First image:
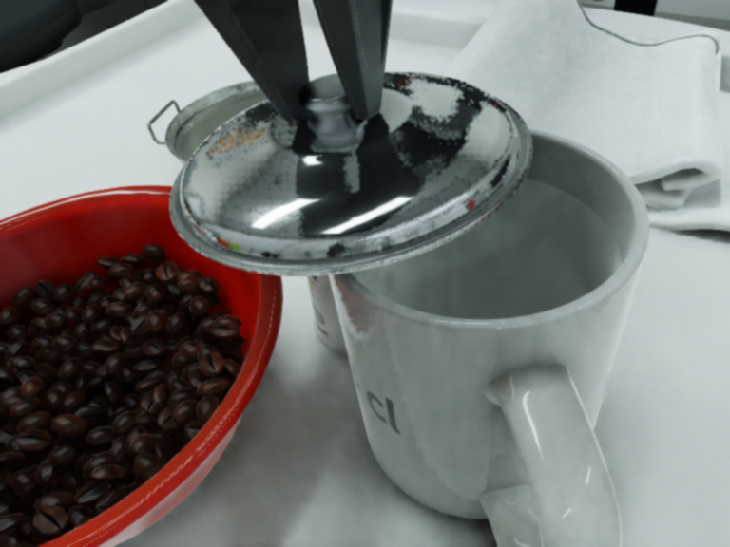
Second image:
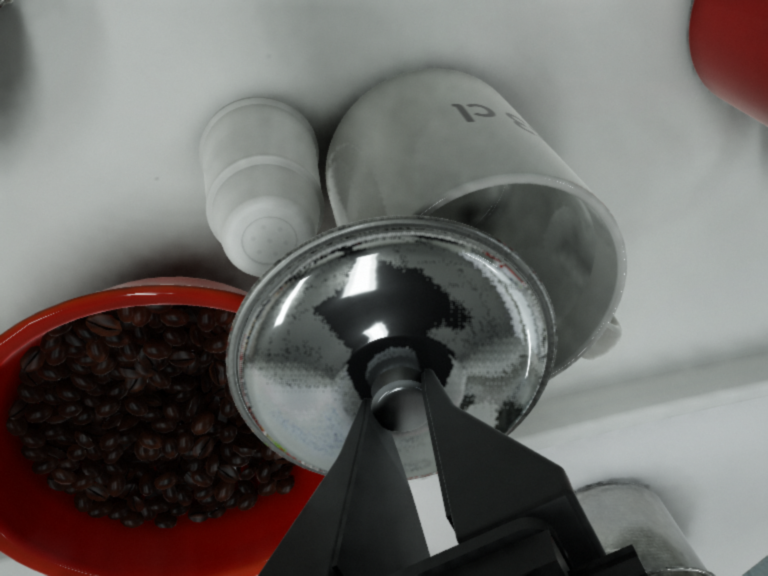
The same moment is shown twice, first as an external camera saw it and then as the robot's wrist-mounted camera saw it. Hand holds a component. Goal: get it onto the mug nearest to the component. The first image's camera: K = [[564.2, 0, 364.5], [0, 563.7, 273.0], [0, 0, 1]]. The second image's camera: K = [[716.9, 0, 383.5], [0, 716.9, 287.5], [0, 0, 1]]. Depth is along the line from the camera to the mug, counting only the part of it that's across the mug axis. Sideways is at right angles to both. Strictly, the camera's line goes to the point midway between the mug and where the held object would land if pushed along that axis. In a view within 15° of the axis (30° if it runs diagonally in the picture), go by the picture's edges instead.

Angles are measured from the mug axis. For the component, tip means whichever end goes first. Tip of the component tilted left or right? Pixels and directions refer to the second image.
Right
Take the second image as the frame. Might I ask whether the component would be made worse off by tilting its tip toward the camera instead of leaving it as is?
No
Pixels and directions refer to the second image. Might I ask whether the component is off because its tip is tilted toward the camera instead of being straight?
No
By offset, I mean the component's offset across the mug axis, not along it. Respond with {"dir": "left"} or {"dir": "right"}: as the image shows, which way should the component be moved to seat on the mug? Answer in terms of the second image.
{"dir": "right"}
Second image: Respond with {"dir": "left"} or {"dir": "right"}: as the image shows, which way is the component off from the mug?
{"dir": "left"}
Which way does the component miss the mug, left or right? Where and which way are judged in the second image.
left
